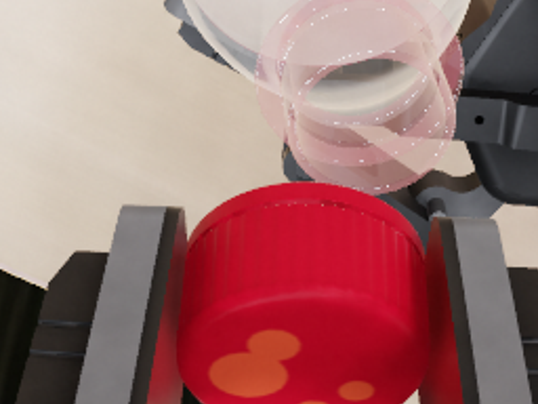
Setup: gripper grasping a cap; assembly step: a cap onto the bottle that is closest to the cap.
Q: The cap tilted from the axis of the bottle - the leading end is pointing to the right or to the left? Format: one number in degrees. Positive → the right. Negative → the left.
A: 7
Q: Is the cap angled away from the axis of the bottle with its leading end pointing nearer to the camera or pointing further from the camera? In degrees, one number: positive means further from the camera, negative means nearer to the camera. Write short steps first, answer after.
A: Leading end at [304, 266]
10 mm back along its center line: [304, 332]
If it were straight, that would be at [312, 321]
The difference has a component of 10.4 px further from the camera
At about 6.41 px/mm, that's 10.4 / 6.41 = 1.6 mm
Its rear end leans asin(1.6 / 10) = 9° that way, so its leading end points nearer to the camera
Answer: -9
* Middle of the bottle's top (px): [372, 126]
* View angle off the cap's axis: 50°
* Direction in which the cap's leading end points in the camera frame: [0.01, -0.79, 0.62]
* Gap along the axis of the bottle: 27.6 mm
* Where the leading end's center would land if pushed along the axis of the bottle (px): [287, 146]
